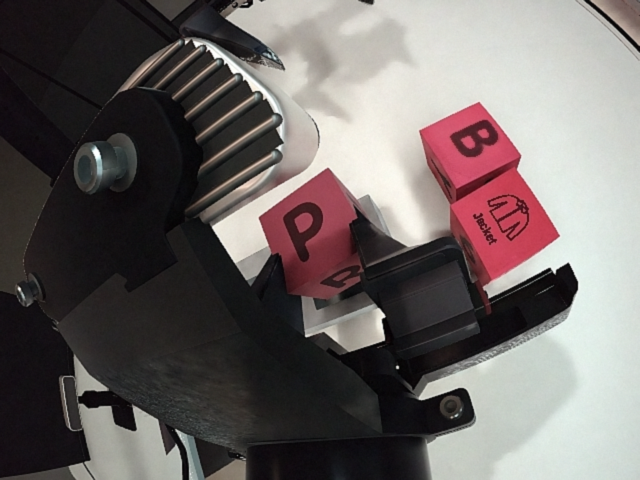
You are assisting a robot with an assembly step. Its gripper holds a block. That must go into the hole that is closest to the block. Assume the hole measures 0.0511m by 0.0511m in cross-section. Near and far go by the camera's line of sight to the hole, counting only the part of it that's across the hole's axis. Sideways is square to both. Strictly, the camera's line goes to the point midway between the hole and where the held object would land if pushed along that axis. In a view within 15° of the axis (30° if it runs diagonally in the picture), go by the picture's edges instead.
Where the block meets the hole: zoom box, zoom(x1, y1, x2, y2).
zoom(290, 160, 470, 340)
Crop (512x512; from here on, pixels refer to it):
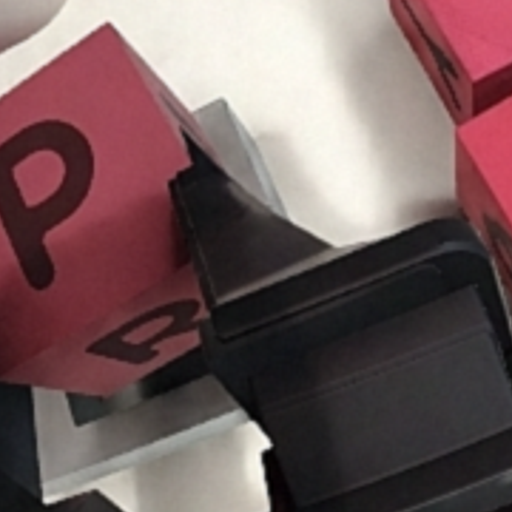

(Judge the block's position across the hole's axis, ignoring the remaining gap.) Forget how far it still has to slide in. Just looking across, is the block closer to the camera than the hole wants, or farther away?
closer

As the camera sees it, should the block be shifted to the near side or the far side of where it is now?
the far side

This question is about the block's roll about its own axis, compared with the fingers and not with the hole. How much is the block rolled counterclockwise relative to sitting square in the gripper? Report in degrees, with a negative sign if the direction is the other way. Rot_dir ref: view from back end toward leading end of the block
8

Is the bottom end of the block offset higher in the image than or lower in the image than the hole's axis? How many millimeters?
Higher, 10 mm

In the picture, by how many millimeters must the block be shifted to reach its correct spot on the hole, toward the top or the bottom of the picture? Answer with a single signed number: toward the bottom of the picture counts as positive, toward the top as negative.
+10 mm

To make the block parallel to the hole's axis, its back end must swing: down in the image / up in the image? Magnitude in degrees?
0 degrees

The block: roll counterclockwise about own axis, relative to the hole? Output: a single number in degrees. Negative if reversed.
7

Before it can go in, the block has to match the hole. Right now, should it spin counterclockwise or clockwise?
clockwise
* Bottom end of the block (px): (151, 253)
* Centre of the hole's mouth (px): (134, 293)
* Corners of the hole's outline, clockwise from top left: (20, 243), (192, 157), (268, 349), (75, 428)
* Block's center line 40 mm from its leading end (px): (74, 208)
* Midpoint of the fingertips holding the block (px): (88, 195)
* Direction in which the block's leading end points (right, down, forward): [0.43, 0.24, 0.87]
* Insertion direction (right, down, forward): [0.43, 0.24, 0.87]
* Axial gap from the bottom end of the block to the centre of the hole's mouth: 9 mm
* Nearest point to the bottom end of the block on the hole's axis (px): (120, 286)
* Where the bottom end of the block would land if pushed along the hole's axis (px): (164, 261)
